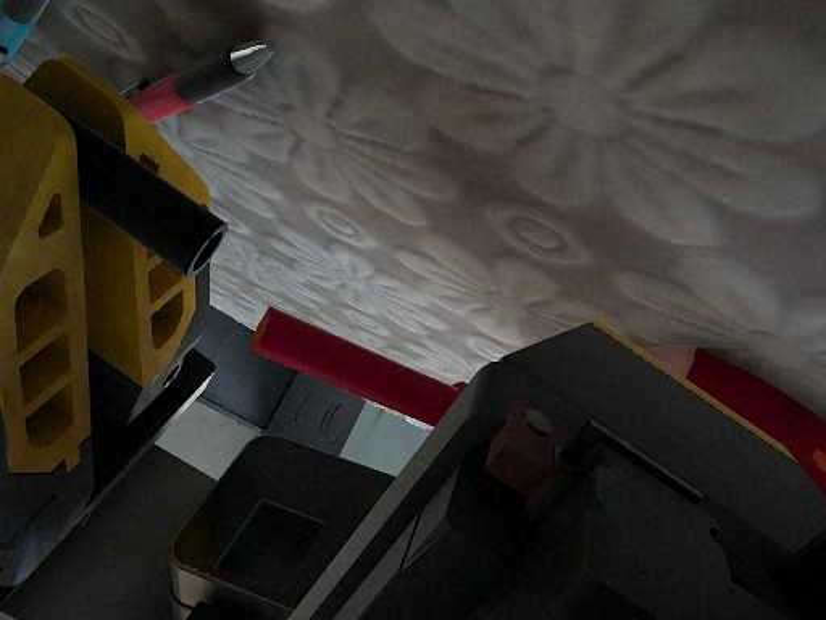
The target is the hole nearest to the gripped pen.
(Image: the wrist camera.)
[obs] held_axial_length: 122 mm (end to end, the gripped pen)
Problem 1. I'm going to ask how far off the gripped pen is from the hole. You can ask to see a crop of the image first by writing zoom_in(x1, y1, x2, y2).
zoom_in(130, 120, 500, 490)
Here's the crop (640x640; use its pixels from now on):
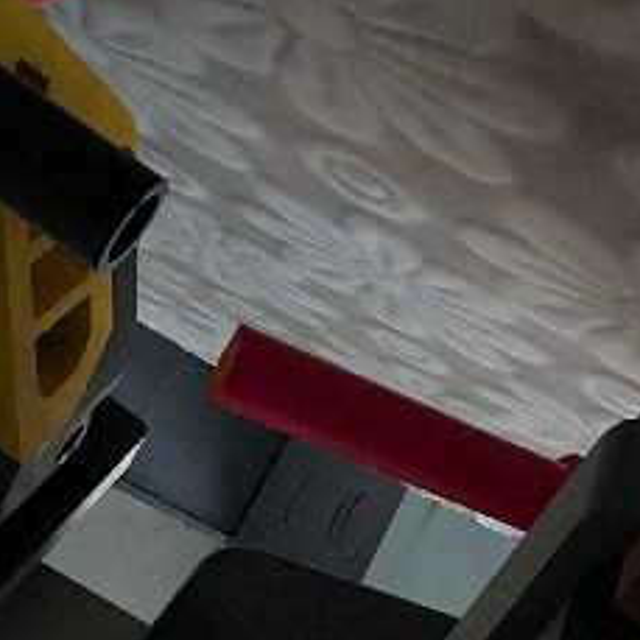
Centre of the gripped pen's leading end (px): (225, 361)
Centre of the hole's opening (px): (134, 228)
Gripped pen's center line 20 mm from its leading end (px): (419, 444)
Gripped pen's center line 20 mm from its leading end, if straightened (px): (407, 489)
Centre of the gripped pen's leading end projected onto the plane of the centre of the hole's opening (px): (97, 271)
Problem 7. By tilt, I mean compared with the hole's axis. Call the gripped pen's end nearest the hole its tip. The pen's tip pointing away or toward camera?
toward
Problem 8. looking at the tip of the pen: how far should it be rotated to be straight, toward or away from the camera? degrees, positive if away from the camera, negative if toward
+15.8°
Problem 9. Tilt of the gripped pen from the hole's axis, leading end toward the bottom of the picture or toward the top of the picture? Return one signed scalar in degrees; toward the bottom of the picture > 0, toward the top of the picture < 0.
11.7
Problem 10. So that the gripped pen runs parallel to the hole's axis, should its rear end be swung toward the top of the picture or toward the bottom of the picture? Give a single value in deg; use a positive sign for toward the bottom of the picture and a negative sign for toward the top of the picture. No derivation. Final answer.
11.7
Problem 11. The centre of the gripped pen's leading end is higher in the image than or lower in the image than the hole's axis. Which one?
Lower
